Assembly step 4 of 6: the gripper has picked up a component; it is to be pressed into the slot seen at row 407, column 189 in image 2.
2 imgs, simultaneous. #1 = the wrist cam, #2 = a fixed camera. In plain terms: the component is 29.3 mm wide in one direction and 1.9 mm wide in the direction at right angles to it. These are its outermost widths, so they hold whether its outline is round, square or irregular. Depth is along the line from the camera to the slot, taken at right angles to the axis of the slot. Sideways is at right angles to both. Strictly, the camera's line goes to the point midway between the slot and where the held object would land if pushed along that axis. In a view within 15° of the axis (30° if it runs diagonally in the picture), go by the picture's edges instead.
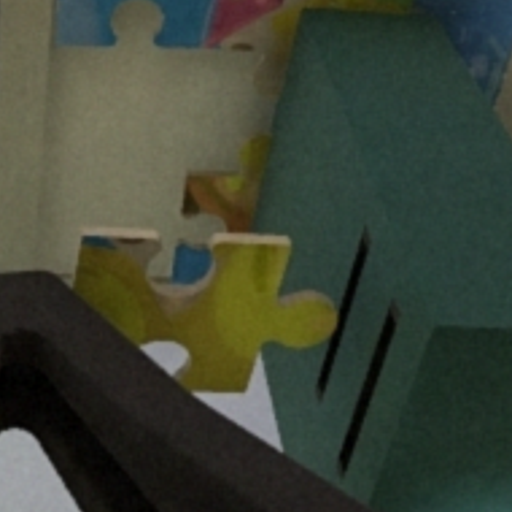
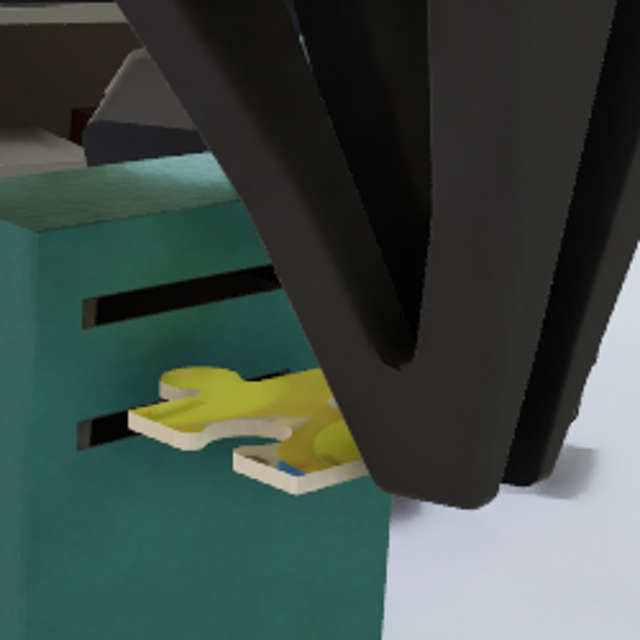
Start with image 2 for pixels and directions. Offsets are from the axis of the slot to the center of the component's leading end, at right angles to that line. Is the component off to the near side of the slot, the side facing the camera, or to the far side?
near
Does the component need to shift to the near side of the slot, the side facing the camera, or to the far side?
far
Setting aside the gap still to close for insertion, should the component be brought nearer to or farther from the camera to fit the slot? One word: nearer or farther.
farther
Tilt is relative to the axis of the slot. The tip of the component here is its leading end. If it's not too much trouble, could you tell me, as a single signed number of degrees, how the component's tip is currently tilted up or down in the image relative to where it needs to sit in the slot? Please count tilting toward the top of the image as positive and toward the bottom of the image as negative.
-2°
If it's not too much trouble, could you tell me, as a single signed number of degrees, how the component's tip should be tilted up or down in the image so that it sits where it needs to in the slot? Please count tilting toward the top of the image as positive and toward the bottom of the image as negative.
+2°
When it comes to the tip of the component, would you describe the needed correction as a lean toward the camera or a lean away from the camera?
Toward
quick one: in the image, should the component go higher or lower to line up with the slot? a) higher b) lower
b
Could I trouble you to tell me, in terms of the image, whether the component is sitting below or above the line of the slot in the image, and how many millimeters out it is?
Above, 2.8 mm
